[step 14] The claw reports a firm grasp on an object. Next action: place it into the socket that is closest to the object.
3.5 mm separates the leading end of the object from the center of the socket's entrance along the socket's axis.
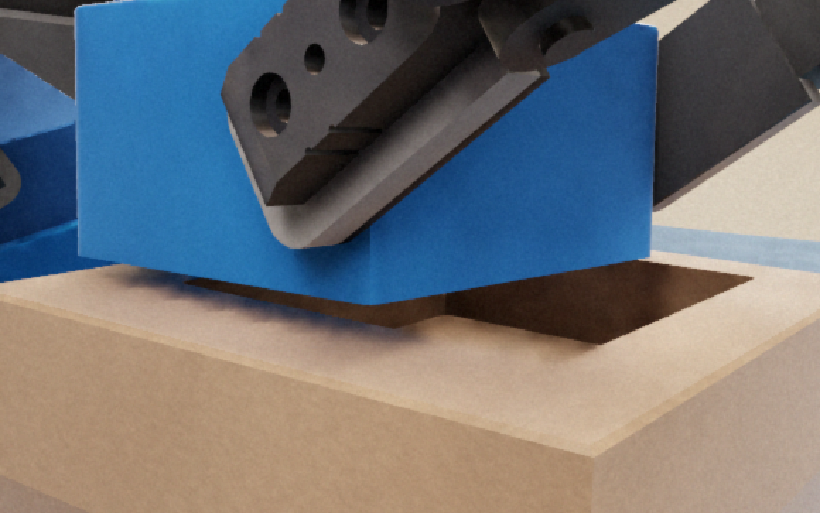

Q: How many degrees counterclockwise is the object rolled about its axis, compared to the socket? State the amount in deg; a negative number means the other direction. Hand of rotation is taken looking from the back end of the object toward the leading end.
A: -5
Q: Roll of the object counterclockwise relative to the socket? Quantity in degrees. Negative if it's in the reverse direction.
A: -5
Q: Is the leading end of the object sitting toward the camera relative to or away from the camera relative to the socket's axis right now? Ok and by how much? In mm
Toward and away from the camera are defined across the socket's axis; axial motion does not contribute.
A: 0.2 mm toward
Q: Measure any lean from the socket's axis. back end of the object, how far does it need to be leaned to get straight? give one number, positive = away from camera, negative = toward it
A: -3°
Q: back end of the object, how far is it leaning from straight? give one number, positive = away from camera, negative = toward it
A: +3°
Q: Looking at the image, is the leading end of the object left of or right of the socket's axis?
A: Left
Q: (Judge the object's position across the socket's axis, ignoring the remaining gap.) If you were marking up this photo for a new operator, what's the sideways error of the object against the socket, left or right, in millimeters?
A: Left, 17.4 mm
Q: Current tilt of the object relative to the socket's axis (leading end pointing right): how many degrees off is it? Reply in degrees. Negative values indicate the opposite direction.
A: 1
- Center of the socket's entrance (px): [486, 279]
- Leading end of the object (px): [376, 256]
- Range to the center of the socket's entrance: 16.1 cm
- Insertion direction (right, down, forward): [-0.04, 0.99, 0.15]
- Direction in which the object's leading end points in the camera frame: [-0.02, 1.00, 0.10]
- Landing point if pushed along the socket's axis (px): [375, 278]
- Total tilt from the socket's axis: 3°
